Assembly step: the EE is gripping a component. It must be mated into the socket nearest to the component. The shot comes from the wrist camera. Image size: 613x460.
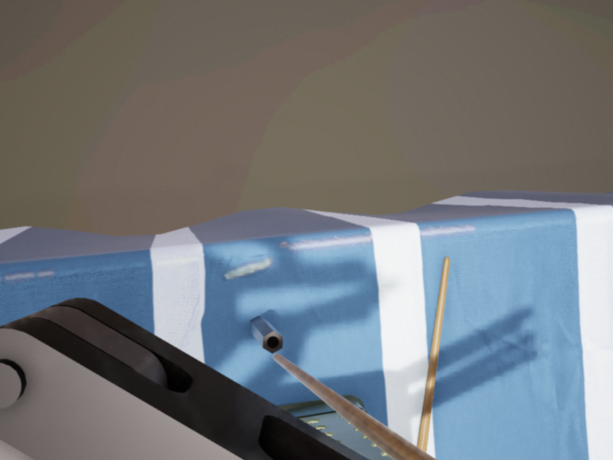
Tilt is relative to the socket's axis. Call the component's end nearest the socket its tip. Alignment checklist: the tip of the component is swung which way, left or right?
left

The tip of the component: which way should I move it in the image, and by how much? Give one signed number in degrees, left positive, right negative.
-6°

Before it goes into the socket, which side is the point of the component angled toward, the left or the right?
It's angled toward the left.

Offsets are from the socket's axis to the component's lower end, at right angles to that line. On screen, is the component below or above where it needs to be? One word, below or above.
below
